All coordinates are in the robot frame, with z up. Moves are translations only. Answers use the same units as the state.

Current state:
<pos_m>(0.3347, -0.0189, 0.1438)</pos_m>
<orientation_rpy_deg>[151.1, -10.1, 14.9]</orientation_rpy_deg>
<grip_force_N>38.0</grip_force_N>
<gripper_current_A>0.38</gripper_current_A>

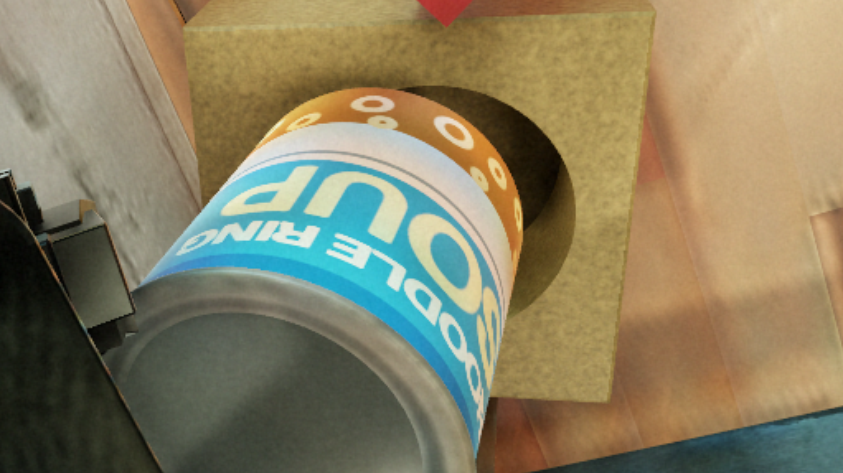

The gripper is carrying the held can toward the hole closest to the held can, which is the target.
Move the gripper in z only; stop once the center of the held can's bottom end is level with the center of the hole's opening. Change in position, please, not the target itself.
(0.0000, 0.0000, -0.0102)

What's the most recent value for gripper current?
0.38 A
